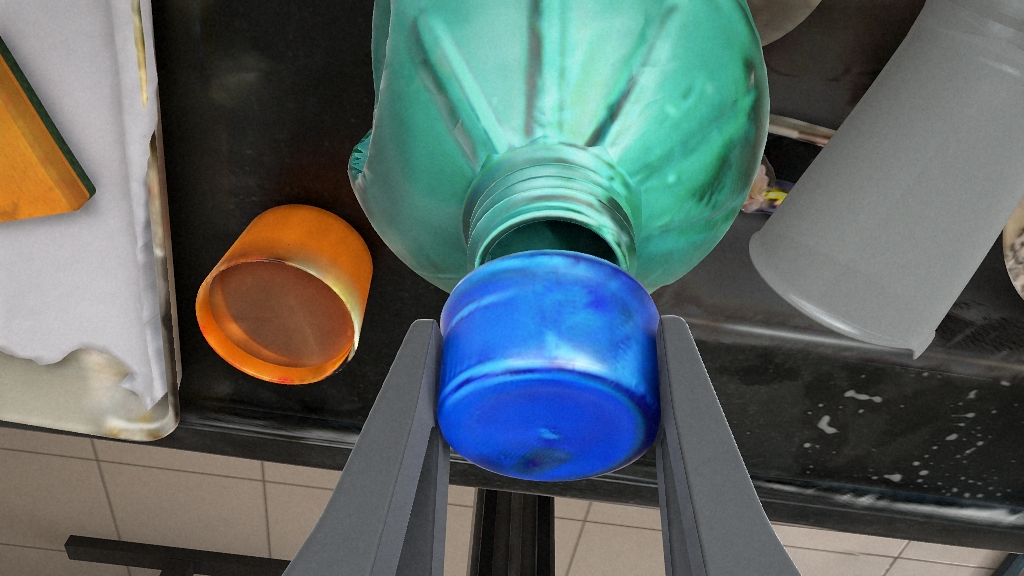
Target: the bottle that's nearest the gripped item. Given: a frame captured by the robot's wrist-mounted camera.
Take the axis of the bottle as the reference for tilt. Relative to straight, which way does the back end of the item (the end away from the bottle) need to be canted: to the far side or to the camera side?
Camera side
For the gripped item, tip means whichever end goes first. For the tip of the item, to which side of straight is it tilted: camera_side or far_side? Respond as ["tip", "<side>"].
["tip", "camera_side"]
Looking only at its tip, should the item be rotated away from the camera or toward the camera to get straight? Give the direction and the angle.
Away from the camera, 12°
